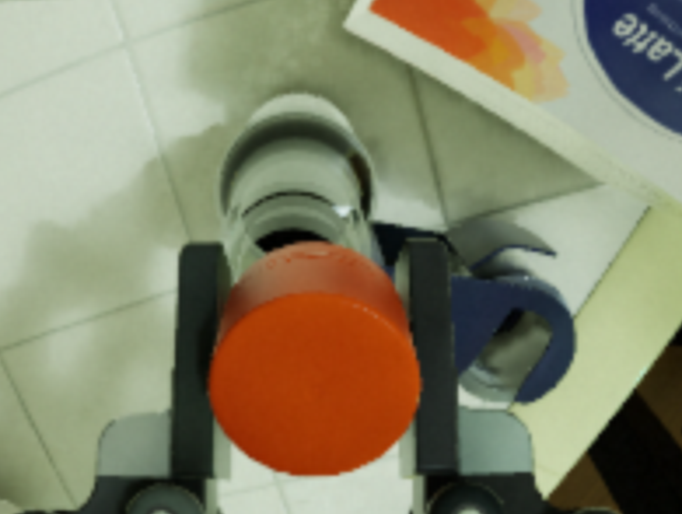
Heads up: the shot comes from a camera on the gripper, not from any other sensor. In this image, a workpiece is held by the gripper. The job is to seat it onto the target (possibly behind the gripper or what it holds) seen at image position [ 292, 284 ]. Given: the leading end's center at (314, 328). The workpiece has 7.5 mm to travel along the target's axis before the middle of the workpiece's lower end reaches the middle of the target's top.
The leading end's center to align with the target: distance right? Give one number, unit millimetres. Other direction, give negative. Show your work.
Leading end at (314, 328), target at (292, 284)
Gap along the axis ≈ 7.5 mm
Pushed straight on, it lands at (313, 312)
Its miss has a component of 20.8 px right
Scale that way ≈ 5.52 px/mm
Offset = 20.8 / 5.52 = 3.8 mm
Answer: -3.8
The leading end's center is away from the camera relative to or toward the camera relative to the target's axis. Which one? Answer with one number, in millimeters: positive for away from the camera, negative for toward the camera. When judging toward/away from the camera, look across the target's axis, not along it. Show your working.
Leading end at (314, 328), target at (292, 284)
Gap along the axis ≈ 7.5 mm
Pushed straight on, it lands at (313, 312)
Its miss has a component of 27.8 px away from the camera
Scale that way ≈ 5.16 px/mm
Offset = 27.8 / 5.16 = 5.4 mm
Answer: 5.4
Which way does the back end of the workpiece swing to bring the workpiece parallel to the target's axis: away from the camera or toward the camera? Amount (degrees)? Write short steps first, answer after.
If it were straight, the workpiece would be seen about 23° from end-on
It's seen about 25° from end-on
Its back end leans 25 - 23 = 2° away from the camera, so its leading end points toward the camera
Answer: 2° toward
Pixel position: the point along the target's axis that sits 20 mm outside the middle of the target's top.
(291, 328)
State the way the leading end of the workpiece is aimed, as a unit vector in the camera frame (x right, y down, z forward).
[0.03, -0.46, 0.89]
